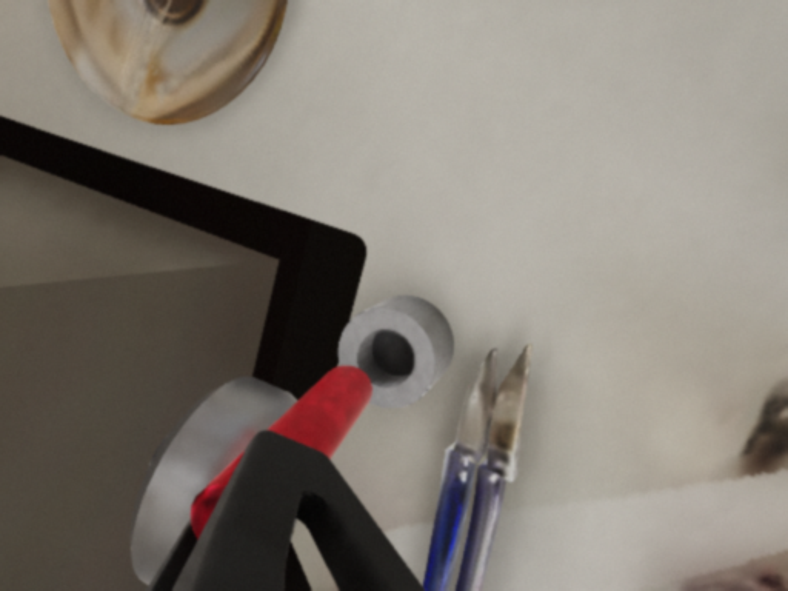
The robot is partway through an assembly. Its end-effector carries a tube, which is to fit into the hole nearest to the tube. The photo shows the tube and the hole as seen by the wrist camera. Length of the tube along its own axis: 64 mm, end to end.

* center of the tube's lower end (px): (347, 389)
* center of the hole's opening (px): (385, 358)
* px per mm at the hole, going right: 3.2
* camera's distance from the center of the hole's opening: 19.3 cm
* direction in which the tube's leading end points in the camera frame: [0.25, -0.24, 0.94]
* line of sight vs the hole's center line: 25.6°
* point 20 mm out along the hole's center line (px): (358, 378)
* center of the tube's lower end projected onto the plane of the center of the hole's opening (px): (390, 356)
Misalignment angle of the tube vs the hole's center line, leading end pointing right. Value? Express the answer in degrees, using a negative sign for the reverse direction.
-4.9
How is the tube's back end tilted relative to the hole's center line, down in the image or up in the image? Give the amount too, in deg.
down, 4.0°
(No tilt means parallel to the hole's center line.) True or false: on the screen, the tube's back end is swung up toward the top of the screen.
False
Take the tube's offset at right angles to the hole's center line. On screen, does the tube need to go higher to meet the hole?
No
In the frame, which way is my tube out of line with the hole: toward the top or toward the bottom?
top
